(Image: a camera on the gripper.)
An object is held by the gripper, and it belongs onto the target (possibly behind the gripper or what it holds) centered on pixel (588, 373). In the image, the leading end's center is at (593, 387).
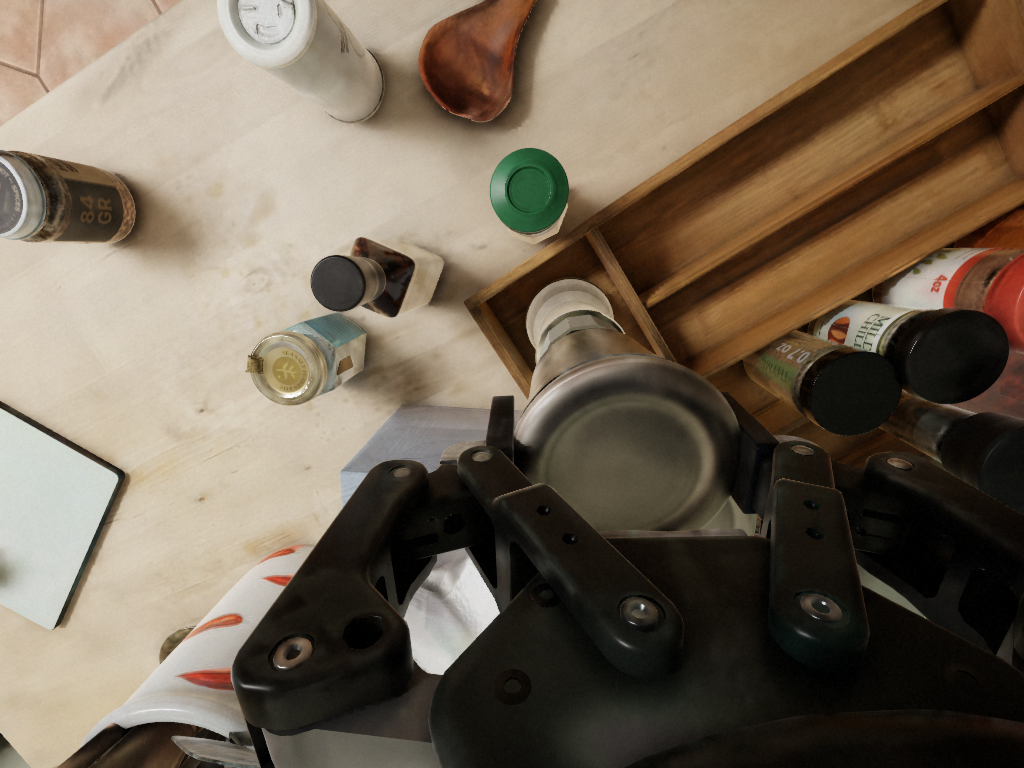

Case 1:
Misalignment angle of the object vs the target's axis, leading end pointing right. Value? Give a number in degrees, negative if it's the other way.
-3
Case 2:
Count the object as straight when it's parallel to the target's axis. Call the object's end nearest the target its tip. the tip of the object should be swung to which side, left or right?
right
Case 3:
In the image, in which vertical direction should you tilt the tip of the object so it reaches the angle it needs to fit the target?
Down
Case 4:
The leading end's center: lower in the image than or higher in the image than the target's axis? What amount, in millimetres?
higher, 0.1 mm
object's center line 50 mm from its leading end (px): (618, 451)
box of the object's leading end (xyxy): [530, 327, 656, 442]
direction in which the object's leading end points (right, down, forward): [0.00, -0.37, 0.93]
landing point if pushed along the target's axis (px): (587, 372)
